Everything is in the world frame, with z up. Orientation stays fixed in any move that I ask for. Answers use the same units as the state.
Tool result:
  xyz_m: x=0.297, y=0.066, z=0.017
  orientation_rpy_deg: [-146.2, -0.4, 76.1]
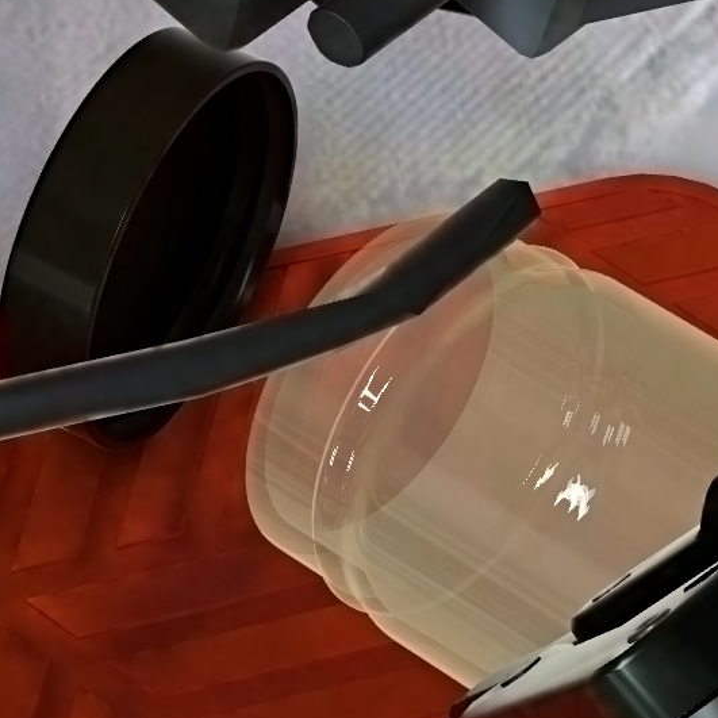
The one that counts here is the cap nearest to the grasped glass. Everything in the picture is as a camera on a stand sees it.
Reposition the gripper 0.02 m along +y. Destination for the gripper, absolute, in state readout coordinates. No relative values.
x=0.297, y=0.086, z=0.017
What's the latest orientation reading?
[-146.2, -0.4, 76.1]
